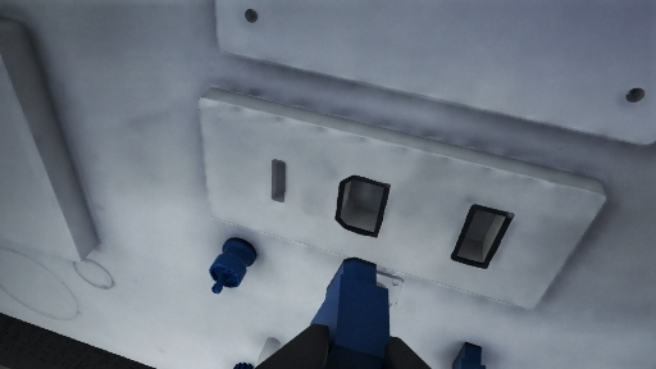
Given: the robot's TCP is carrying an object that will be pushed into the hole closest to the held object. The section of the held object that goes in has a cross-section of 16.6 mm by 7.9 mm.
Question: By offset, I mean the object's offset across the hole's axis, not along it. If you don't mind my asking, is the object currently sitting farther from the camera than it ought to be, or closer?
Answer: closer
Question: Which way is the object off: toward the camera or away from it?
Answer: Toward the camera, 0.9 mm.
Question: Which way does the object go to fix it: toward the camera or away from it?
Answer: Away from the camera, 0.9 mm.
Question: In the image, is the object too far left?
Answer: No
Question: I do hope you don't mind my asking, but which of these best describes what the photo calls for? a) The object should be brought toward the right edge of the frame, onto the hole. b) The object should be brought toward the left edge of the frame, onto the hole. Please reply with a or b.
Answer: b
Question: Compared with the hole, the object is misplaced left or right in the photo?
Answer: Right
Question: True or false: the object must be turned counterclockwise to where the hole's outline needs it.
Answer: True
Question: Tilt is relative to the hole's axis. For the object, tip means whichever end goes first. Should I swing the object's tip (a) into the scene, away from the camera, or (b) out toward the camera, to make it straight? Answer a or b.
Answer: b
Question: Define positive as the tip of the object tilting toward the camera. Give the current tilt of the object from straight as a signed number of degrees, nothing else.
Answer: -2
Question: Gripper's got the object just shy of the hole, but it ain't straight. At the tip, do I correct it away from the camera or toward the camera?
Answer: Toward
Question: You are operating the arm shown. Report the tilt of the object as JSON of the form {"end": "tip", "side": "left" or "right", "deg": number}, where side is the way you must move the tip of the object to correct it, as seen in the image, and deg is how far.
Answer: {"end": "tip", "side": "right", "deg": 11}
